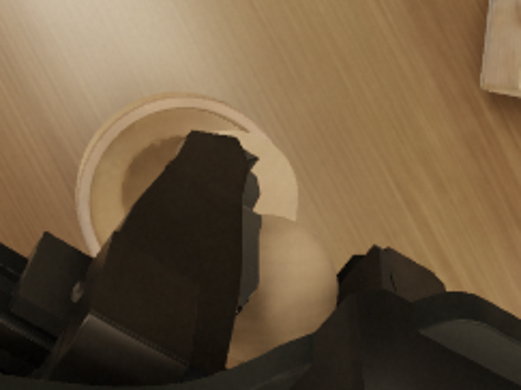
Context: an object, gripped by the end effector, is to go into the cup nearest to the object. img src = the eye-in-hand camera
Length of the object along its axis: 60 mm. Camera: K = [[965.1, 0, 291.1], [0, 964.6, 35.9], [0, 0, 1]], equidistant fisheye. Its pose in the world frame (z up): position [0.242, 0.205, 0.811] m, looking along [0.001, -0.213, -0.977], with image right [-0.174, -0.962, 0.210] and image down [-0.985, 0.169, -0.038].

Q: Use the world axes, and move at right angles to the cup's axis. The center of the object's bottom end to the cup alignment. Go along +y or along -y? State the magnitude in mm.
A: +y, 5 mm
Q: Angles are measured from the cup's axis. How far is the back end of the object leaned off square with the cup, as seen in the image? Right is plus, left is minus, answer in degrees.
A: -3°
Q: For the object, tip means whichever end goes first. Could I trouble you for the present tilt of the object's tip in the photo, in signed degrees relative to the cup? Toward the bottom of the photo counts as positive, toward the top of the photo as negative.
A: -7°
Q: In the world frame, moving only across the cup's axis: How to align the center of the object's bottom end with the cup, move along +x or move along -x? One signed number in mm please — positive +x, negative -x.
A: -5
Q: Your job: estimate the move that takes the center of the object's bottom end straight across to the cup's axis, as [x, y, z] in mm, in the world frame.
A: [-5.2, 5.5, 0.0]
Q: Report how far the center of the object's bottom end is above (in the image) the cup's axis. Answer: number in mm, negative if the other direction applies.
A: 6
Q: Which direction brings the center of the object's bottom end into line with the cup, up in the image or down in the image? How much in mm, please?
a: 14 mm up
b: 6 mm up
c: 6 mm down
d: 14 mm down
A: c
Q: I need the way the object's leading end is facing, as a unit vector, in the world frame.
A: [0.11, -0.08, -0.99]
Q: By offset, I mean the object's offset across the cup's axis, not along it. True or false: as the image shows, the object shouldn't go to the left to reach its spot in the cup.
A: False
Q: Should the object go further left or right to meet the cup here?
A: left
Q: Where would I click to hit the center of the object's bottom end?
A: (229, 196)
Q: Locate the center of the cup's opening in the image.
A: (185, 203)
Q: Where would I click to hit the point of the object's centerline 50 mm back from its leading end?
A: (262, 290)
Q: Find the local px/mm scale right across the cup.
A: 4.5
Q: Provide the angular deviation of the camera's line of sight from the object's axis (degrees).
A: 15 degrees
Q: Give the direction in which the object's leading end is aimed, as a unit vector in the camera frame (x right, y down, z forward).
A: [-0.15, -0.09, 0.98]
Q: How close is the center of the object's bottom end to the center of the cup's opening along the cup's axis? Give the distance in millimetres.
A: Hard to tell when looking along the axis: probably 25 to 47 mm. A side view would settle it.
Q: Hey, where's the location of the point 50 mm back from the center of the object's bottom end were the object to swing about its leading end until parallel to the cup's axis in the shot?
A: (285, 243)
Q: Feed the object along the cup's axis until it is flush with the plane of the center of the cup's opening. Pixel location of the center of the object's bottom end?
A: (205, 175)
